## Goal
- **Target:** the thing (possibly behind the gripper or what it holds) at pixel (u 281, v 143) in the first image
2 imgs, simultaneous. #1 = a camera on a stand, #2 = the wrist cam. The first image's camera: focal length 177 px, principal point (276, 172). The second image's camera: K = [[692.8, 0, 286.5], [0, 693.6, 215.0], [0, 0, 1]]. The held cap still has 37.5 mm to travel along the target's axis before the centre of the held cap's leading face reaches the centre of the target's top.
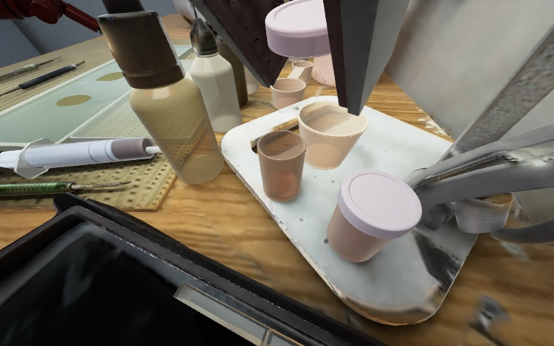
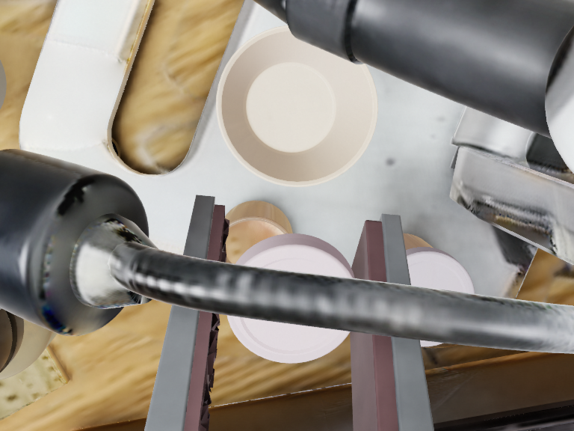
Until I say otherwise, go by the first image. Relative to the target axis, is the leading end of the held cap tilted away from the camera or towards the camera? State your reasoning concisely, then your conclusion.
If it were straight, the held cap would be seen about 80° from end-on
It's seen about 70° from end-on
Its rear end leans 80 - 70 = 10° towards the camera, so its leading end points away from the camera
So: Away
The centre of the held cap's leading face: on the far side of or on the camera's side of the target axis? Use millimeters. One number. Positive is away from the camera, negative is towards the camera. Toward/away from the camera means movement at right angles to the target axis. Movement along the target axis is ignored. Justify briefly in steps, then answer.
The first image: leading end at (310, 37), target at (281, 143)
The second image: leading end at (291, 292), target at (253, 261)
Let g be the gap along the axis, d the offset away from the first image's camera, and s the offset to the right in the first image
s ≈ 8.0 mm
In the first image it looks 28.5 mm out along the axis: 0.79 g + 0.62 d - 0.04 s = 28.5
In the second image it looks 5.3 mm out along the axis: 0.22 g - 0.84 d - 0.49 s = 5.3
Solving: g = 37.4 mm, d = -1.2 mm
So: -1.2
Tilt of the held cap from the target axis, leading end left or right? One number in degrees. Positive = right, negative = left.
6
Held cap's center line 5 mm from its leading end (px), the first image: (311, 13)
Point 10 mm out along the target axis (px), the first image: (281, 123)
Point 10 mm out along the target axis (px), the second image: (252, 271)
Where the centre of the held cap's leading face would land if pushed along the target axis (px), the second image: (285, 249)
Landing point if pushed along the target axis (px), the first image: (299, 145)
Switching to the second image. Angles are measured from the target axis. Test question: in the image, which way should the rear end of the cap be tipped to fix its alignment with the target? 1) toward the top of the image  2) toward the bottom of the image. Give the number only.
1
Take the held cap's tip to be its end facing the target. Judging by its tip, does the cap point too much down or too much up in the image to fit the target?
up
